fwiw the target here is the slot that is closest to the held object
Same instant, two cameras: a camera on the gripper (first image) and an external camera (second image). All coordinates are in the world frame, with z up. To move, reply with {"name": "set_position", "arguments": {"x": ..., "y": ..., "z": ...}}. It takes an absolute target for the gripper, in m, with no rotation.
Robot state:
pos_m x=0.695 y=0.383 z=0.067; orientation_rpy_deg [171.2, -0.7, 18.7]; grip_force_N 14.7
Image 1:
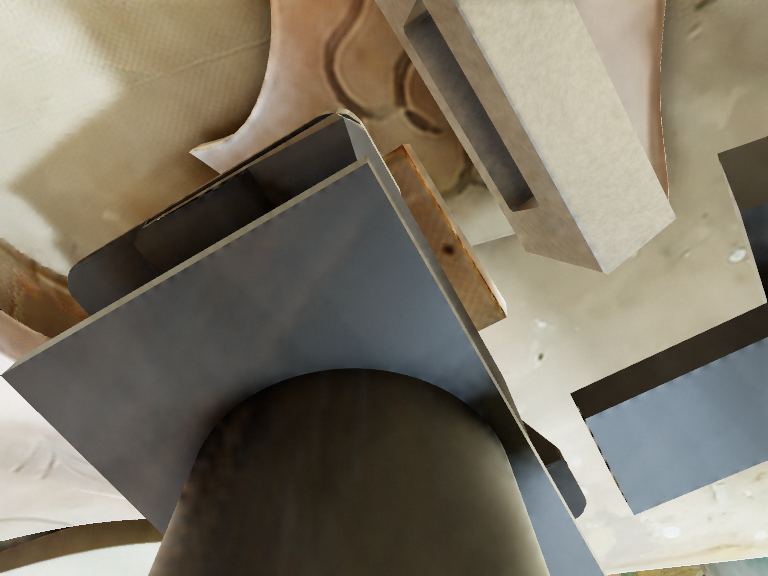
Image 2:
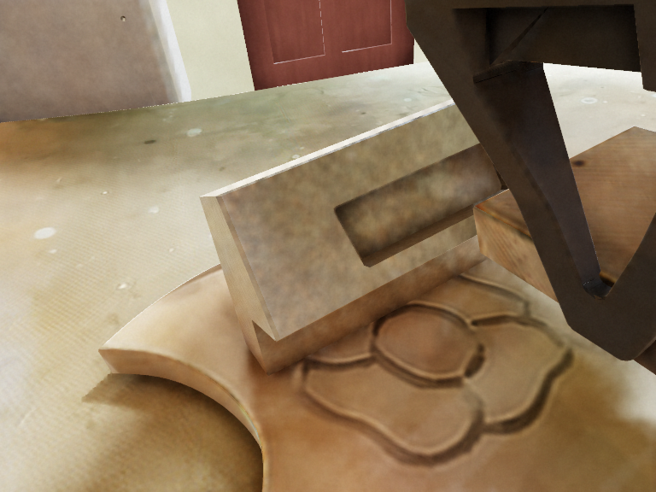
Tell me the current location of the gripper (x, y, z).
x=0.695 y=0.383 z=0.067
